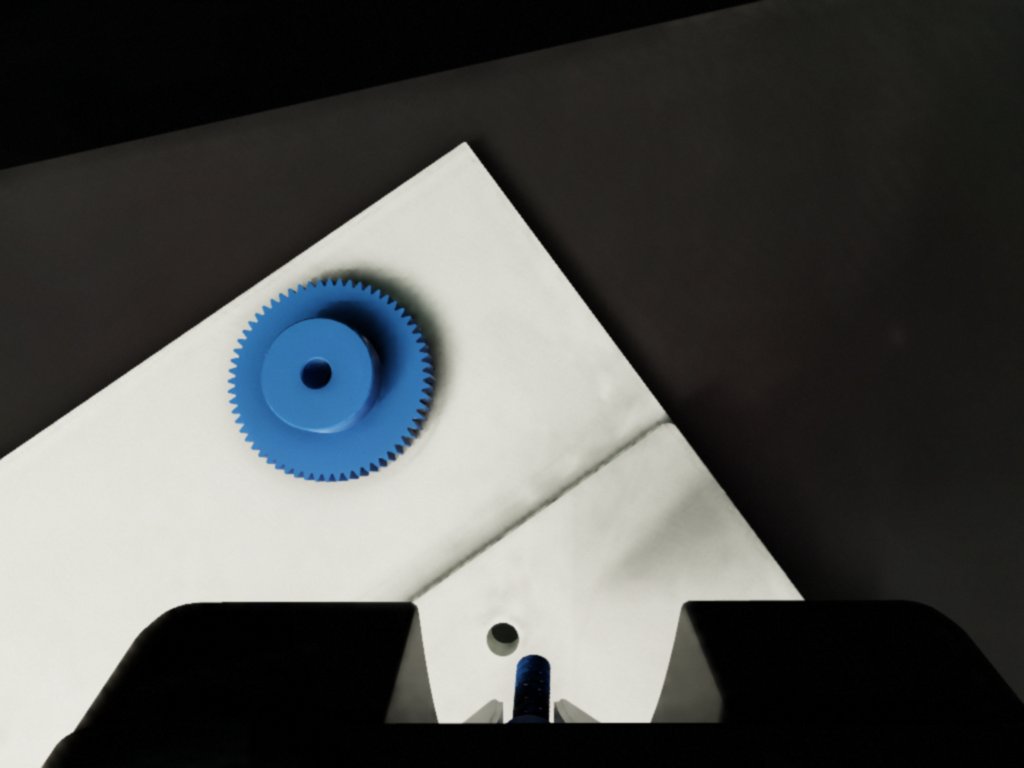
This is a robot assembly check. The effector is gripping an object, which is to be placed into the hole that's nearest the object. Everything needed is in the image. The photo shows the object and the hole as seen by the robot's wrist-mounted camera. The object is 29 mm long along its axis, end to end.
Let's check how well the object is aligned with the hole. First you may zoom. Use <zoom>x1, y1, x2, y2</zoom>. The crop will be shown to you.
<zoom>460, 570, 620, 730</zoom>
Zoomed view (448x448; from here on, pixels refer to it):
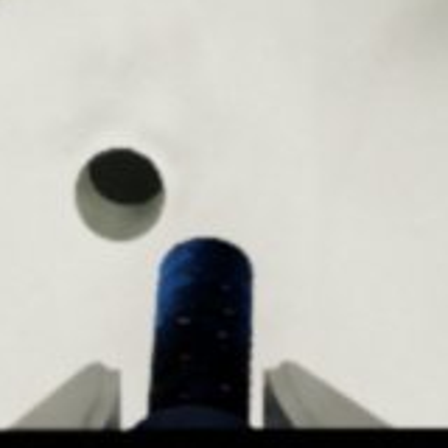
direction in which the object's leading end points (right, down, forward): [0.07, -0.35, 0.93]
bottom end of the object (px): (206, 270)
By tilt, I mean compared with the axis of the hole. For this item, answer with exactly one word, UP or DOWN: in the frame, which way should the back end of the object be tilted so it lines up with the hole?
UP
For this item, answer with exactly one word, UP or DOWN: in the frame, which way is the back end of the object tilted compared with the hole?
DOWN
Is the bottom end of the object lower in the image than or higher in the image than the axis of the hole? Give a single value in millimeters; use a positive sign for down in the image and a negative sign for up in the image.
0.1
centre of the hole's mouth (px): (120, 194)
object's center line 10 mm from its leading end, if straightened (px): (203, 304)
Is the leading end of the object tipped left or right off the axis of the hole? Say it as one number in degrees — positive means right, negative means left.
1
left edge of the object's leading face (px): (158, 269)
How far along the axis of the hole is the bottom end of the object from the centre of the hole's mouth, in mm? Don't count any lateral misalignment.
Hard to tell from nearly end-on: roughly 8 to 30 mm. A side view would settle it.
